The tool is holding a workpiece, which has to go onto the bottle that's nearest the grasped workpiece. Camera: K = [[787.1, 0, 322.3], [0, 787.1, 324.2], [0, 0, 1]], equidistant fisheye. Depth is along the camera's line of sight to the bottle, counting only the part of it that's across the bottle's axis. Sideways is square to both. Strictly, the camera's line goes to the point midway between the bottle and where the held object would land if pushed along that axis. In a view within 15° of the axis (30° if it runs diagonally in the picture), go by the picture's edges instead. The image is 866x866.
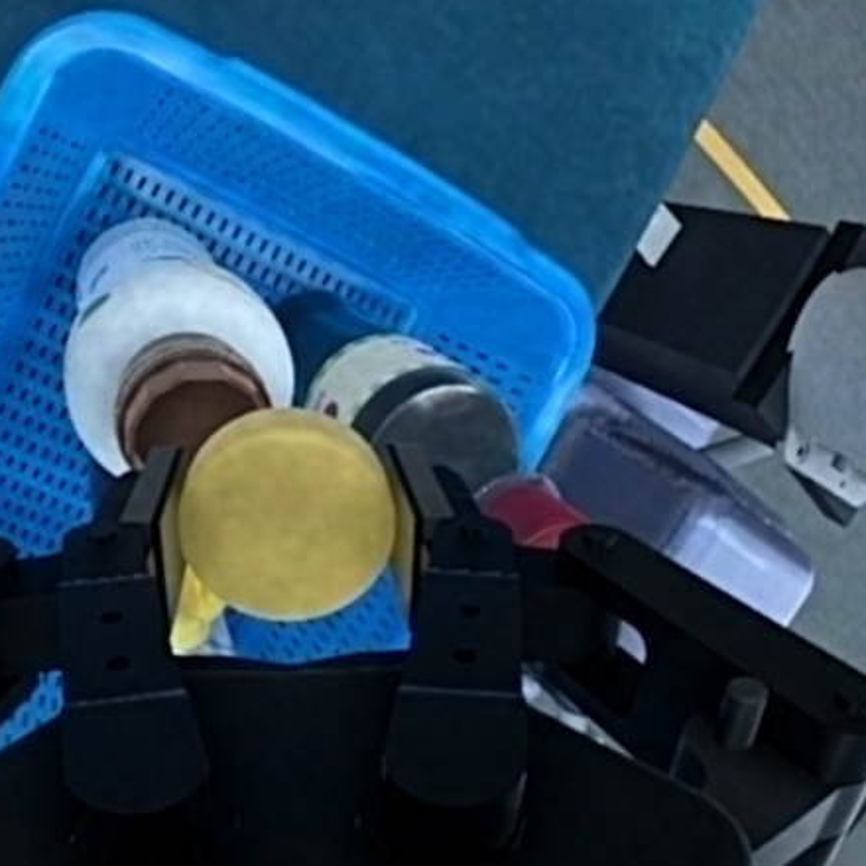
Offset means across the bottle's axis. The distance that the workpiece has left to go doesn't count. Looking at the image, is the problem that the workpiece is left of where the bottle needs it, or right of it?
It's right of it.
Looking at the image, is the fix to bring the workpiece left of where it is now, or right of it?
The fix is to bring it left.
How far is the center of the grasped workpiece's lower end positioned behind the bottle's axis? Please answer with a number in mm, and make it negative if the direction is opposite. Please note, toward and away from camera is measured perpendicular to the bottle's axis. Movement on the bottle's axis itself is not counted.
7.4
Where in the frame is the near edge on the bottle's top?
(171, 378)
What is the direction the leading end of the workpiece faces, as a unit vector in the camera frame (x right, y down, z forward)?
[-0.04, -0.21, 0.98]
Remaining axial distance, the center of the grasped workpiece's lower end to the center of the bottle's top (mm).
26.9 mm
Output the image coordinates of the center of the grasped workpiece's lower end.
(286, 501)
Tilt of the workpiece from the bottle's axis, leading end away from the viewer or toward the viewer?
Away
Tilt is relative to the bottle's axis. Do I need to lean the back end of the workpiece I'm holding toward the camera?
No.
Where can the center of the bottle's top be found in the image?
(202, 445)
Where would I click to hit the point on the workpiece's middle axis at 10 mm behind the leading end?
(286, 524)
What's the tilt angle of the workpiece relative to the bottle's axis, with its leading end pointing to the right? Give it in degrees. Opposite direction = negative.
12
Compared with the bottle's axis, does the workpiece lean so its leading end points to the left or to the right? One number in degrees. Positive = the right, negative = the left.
12
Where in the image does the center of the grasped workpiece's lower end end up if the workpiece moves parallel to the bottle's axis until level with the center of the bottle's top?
(259, 452)
